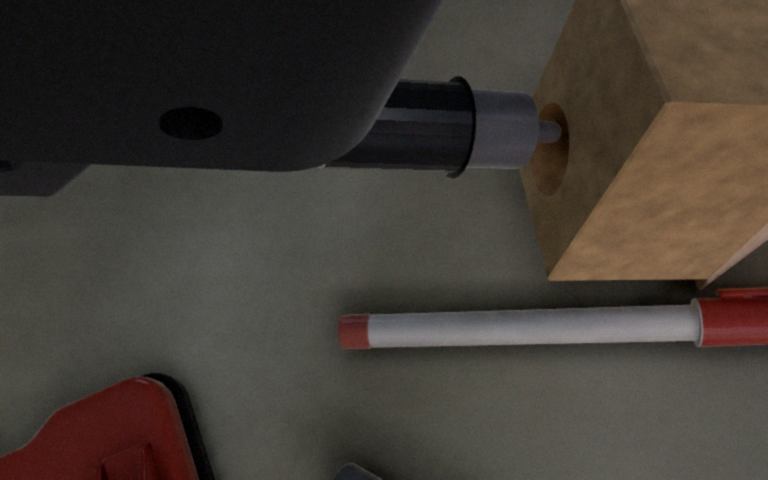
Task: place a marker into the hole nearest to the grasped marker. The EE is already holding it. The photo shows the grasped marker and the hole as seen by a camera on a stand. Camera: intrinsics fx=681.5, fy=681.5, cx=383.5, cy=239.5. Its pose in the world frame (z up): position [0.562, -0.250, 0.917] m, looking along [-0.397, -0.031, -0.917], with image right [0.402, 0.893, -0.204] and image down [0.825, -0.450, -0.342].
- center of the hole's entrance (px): [548, 149]
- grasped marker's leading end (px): [559, 132]
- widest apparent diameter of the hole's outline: 95 px
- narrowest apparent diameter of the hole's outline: 38 px
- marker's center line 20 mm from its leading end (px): [472, 128]
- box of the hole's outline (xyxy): [530, 102, 569, 196]
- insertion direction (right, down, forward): [0.99, 0.00, 0.17]
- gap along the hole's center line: 3 mm
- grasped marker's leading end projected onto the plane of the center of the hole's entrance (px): [570, 132]
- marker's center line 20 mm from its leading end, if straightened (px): [467, 129]

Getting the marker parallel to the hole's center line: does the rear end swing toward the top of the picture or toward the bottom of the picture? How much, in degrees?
down, 1°

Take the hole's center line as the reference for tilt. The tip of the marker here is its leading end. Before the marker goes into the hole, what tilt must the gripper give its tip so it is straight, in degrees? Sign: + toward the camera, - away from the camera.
+8°

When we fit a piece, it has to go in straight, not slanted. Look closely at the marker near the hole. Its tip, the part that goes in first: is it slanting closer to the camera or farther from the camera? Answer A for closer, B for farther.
B

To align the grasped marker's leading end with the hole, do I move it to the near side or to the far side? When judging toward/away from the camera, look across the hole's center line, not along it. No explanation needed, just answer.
far side

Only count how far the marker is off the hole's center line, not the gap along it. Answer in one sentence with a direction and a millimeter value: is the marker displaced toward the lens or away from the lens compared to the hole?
It is displaced 11 mm toward the lens.

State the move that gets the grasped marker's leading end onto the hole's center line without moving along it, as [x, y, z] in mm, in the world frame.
[-3.5, -3.0, -10.5]

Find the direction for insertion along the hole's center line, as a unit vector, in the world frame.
[0.33, 0.87, -0.36]

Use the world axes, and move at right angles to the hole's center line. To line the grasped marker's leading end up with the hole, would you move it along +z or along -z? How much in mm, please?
-z, 11 mm
